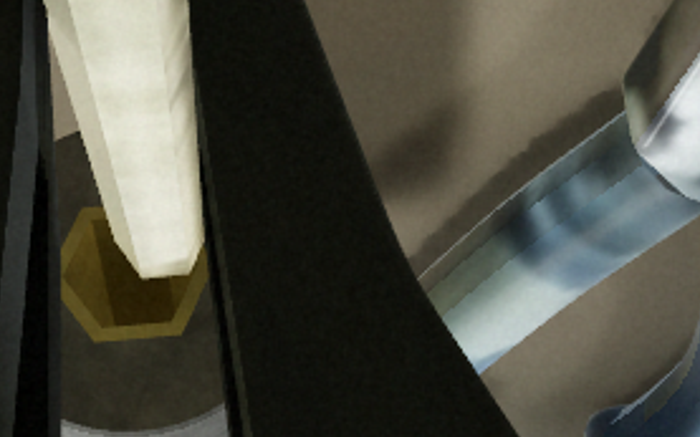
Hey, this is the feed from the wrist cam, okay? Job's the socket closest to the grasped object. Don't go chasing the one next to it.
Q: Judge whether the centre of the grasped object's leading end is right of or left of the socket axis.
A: Right
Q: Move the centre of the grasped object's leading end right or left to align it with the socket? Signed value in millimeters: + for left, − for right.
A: 3.7
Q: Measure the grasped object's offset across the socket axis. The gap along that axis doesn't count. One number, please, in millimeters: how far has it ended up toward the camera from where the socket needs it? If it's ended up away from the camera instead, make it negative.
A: -2.1 mm
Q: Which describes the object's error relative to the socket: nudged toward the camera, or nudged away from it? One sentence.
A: It's nudged away from the camera.
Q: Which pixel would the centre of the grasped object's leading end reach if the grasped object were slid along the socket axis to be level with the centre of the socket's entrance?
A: (163, 244)
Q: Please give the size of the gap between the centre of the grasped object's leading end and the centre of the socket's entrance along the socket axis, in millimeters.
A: 2.4 mm
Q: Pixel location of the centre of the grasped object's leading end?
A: (161, 235)
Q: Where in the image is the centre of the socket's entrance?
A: (130, 270)
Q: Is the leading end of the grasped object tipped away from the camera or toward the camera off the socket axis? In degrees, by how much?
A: Away, 15.5°
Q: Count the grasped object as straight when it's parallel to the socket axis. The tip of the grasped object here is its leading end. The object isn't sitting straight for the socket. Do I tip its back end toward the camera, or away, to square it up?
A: Away
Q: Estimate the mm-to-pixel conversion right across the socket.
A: 9.9
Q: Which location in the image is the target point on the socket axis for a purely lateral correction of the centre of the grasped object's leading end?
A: (128, 260)
